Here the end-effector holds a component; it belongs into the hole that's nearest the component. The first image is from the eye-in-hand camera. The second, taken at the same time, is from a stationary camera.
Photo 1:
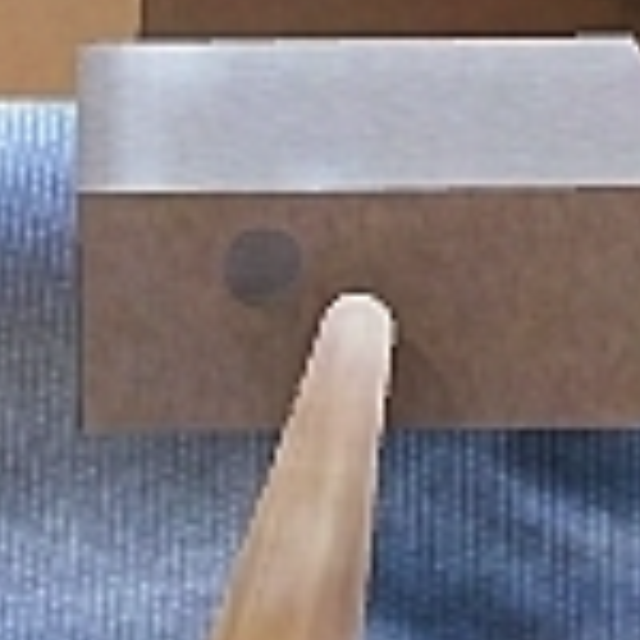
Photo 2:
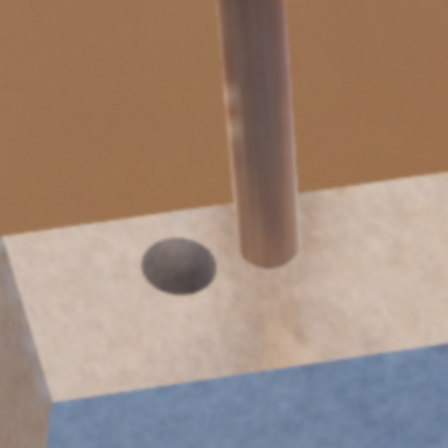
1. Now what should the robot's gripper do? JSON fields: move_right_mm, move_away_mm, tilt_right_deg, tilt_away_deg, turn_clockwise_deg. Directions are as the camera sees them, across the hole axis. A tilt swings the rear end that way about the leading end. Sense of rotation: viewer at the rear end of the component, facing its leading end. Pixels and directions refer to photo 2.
{"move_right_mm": -8.1, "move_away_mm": 1.2, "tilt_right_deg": 8, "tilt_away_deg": -4, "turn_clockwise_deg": 0}

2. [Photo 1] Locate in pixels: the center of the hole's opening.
(264, 268)

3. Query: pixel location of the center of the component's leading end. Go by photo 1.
(357, 327)

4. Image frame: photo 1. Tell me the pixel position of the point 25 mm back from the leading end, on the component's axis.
(345, 379)

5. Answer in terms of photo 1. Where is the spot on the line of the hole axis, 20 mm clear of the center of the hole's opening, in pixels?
(276, 335)

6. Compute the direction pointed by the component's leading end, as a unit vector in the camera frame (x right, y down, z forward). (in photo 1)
[0.12, 0.03, 0.99]

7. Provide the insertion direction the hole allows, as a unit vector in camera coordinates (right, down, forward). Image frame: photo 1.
[0.02, -0.08, 1.00]

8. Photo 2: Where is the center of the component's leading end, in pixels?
(270, 254)

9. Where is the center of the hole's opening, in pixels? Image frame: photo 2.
(179, 266)

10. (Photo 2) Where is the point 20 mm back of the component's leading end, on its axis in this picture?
(257, 94)

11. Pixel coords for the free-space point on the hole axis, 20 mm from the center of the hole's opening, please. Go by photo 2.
(193, 121)

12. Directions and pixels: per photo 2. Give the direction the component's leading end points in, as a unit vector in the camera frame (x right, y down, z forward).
[0.06, 0.72, 0.69]

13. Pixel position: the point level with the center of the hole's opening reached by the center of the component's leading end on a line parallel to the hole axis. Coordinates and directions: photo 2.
(266, 286)

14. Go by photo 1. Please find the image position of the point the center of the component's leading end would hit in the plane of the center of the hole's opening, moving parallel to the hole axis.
(353, 313)
